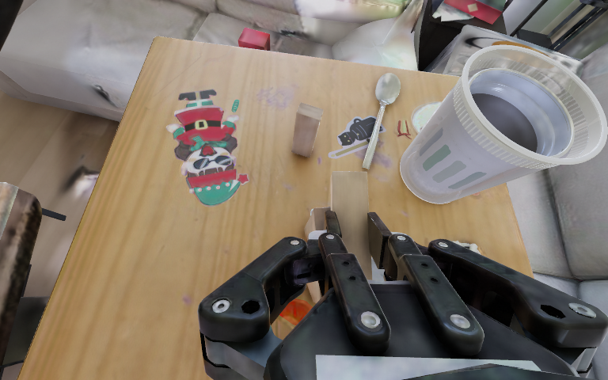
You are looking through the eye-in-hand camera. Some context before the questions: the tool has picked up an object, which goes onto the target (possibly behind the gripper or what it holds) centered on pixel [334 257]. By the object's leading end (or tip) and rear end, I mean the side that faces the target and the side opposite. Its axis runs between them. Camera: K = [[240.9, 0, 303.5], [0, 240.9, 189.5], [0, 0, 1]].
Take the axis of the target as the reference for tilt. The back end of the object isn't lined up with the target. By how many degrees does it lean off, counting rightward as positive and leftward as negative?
-7.3°

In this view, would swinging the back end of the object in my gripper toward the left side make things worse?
Yes

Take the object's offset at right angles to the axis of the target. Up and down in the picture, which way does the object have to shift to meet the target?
Down

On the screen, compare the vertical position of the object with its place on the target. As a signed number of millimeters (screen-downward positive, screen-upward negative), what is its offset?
-20.8 mm

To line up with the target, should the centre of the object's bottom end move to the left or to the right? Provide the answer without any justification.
Left

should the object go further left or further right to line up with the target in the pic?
further left

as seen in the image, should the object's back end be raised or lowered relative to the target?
it should be raised.

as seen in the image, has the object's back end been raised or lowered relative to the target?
it's been lowered.

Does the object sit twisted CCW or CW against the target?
It sits twisted 3.7° CW.
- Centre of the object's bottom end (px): [347, 226]
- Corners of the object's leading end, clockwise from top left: [330, 177], [362, 177], [367, 282], [331, 281]
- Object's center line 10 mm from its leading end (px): [350, 225]
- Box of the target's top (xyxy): [313, 206, 358, 317]
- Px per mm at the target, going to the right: 1.4
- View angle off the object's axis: 11.4°
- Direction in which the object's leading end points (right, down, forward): [0.01, 0.26, 0.96]
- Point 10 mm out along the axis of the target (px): [337, 255]

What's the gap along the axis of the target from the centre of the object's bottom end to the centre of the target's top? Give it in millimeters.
Hard to tell when looking along the axis: probably 4 to 23 mm. A side view would settle it.
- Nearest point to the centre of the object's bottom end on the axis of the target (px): [336, 256]
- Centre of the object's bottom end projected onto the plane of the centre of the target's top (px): [344, 229]
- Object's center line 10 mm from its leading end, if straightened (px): [351, 223]
